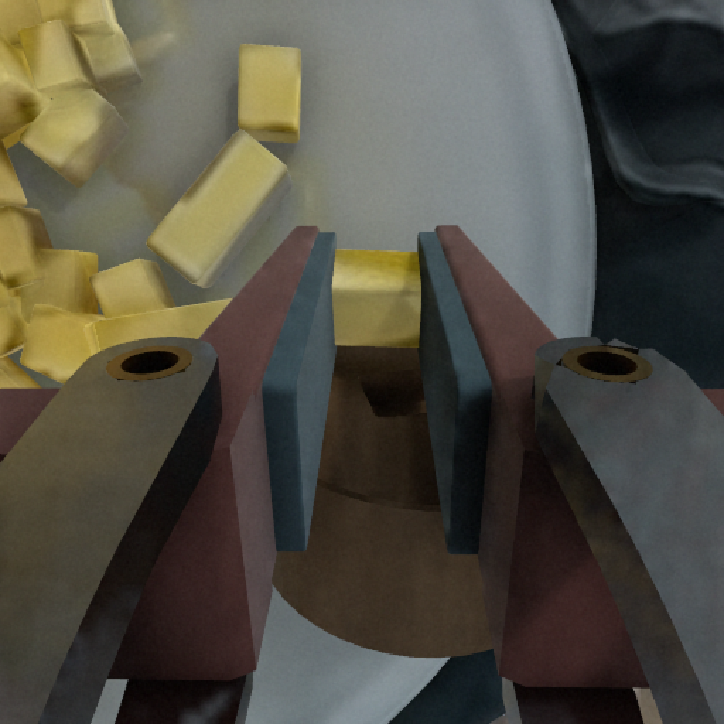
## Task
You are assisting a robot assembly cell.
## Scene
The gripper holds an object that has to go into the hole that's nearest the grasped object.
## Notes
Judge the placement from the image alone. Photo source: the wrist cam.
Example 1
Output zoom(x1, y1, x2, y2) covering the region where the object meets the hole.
zoom(170, 110, 540, 480)
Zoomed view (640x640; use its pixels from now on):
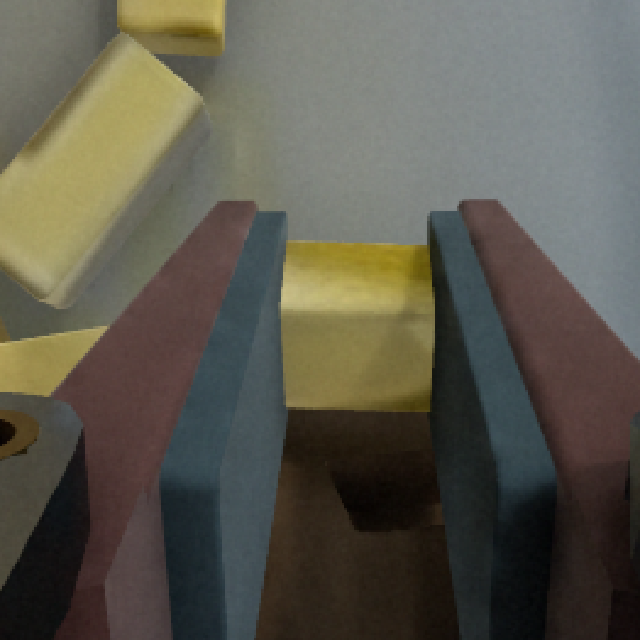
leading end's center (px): [347, 373]
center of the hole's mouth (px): [438, 484]
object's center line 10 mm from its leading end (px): [350, 290]
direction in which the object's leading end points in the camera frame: [-0.03, 0.77, 0.64]
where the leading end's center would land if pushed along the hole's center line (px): [344, 456]
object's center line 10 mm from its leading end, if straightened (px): [349, 281]
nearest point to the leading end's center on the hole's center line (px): [445, 398]

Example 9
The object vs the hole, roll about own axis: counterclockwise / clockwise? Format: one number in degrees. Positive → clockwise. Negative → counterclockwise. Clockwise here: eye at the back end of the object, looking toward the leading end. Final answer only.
15

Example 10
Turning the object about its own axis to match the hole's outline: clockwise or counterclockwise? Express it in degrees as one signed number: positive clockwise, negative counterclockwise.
-15

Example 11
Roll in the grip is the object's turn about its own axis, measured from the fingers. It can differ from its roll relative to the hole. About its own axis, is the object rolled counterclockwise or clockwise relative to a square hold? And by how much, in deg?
0 degrees

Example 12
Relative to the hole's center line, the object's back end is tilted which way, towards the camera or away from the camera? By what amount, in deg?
towards, 12 degrees

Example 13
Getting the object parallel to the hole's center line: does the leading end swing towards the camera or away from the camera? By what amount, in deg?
towards, 12 degrees

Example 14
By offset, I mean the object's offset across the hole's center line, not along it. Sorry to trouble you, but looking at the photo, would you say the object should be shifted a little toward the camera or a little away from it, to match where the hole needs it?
toward
